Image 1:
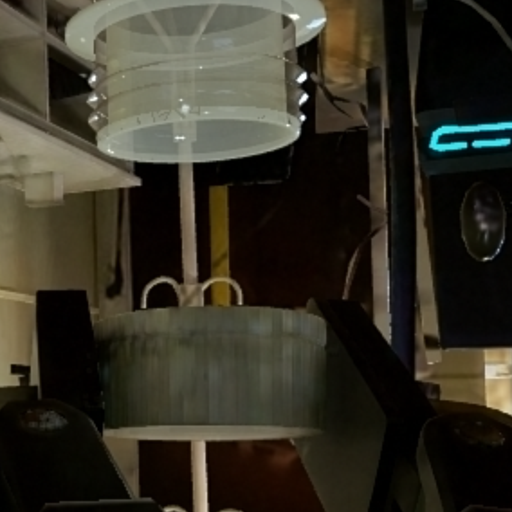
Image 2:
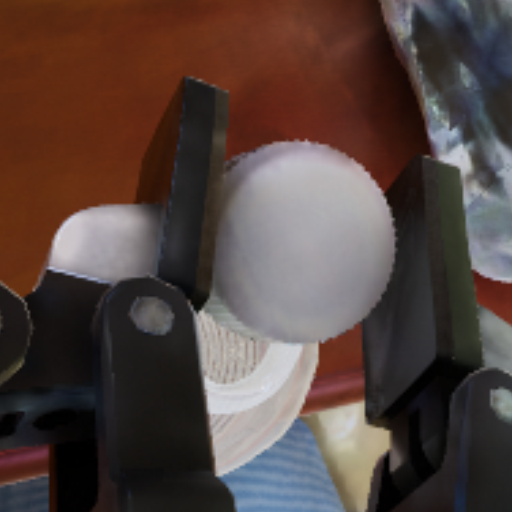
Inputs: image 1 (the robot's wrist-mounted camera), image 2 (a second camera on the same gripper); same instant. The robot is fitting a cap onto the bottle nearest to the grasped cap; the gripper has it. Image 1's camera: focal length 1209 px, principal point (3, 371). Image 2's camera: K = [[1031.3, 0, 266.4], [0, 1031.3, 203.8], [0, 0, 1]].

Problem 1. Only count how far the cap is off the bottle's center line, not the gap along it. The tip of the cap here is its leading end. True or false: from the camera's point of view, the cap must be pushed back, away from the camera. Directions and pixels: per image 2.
False

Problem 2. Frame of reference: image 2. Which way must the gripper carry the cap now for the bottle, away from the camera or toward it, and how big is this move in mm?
Toward the camera, 3.8 mm.

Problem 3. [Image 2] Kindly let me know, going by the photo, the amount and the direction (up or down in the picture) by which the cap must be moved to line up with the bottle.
Down, 9.9 mm

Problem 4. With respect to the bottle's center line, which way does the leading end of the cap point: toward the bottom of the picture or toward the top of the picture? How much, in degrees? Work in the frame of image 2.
5.4 deg up
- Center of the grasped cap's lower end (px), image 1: (207, 324)
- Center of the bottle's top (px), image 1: (197, 142)
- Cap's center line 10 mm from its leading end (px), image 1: (208, 399)
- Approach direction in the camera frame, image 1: [-0.03, -1.00, 0.03]
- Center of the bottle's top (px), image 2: (238, 323)
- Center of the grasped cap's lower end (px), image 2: (272, 245)
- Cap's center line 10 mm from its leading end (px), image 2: (292, 242)
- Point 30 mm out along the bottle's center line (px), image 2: (288, 309)
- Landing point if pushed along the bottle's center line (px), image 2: (237, 262)
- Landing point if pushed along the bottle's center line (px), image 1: (201, 159)

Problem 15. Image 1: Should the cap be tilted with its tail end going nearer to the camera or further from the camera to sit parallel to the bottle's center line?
Further

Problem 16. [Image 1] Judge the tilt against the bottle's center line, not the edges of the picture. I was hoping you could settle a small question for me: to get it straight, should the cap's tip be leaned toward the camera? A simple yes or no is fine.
Yes

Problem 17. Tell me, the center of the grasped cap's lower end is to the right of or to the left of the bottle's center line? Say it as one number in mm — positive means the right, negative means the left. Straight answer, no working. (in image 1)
0.5
